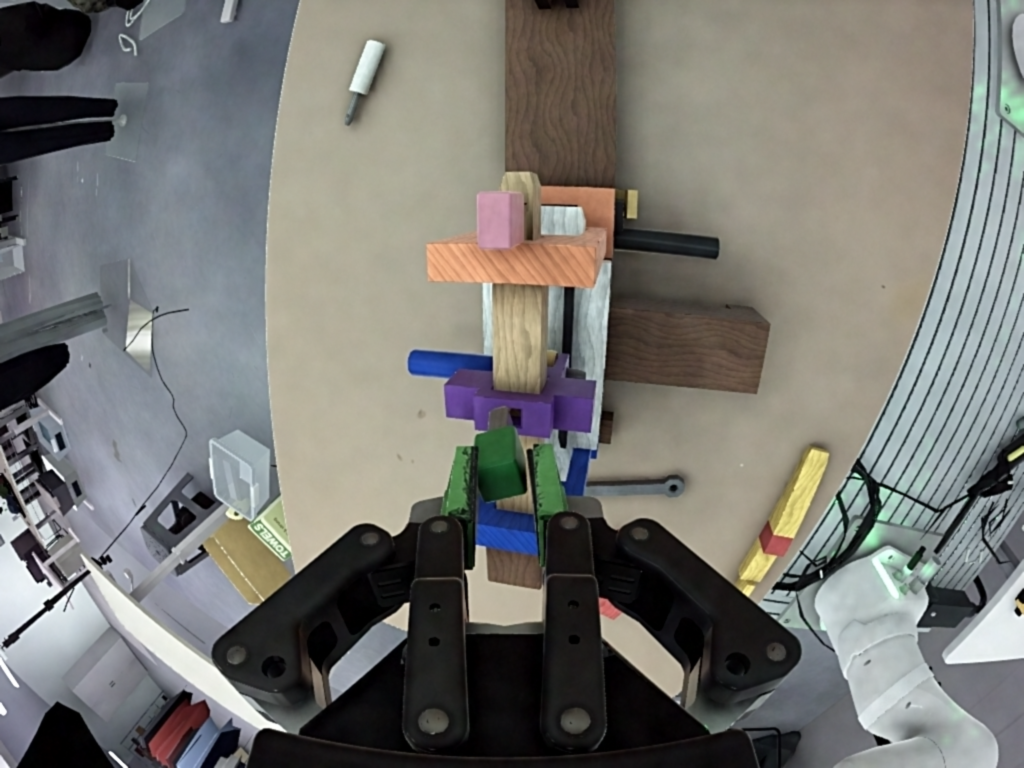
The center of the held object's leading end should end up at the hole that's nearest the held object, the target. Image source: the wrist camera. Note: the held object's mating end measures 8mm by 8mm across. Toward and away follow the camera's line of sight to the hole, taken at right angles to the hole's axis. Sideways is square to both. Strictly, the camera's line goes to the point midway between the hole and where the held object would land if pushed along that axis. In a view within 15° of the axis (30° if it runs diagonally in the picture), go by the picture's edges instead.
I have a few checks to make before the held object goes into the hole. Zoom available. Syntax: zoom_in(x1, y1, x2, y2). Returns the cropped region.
zoom_in(440, 370, 540, 470)
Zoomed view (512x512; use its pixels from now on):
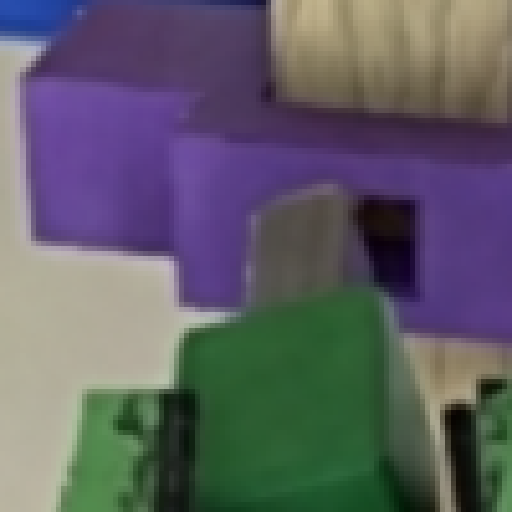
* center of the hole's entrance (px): (366, 242)
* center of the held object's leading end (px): (313, 215)
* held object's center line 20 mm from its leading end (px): (309, 333)
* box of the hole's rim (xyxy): [314, 190, 417, 294]
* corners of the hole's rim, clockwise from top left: (314, 190), (417, 201), (417, 294), (315, 283)
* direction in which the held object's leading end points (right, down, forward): [-0.01, -0.40, 0.92]
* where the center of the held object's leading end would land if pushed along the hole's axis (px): (340, 167)
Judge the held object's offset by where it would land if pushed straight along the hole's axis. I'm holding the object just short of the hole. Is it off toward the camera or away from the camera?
It's off toward the camera.
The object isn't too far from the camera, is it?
No, it isn't.
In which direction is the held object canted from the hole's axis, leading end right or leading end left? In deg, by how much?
left, 12 deg
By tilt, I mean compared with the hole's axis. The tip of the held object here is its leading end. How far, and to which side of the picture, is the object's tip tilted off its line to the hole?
12° to the left
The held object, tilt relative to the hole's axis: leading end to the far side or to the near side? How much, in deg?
far side, 6 deg
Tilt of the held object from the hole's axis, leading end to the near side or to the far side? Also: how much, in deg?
far side, 6 deg
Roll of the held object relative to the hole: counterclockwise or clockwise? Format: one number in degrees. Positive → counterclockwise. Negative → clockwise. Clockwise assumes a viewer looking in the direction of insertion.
16
